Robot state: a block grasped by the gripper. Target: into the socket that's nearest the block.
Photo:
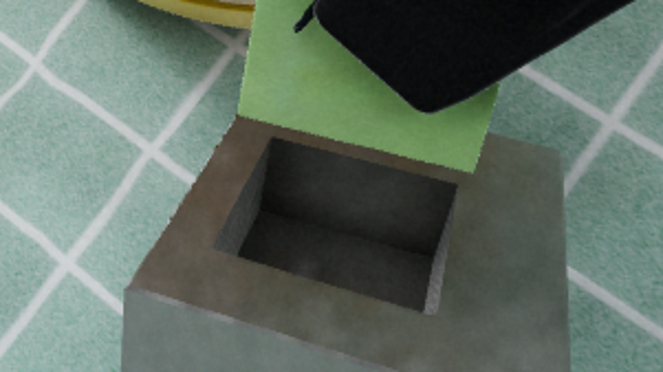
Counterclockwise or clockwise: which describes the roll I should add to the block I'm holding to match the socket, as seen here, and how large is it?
Clockwise, 3.7°.
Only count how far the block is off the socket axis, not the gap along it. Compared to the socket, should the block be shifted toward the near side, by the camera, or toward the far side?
Toward the far side, 1.4 mm.
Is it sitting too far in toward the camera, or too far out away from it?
Too far in toward the camera
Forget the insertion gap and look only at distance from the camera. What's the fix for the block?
Move it away from the camera.
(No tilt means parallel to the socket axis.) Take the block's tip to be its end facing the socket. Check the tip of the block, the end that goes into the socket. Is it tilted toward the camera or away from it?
Toward the camera
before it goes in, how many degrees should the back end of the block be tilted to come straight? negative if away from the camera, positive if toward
+8.0°
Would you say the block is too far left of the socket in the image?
Yes
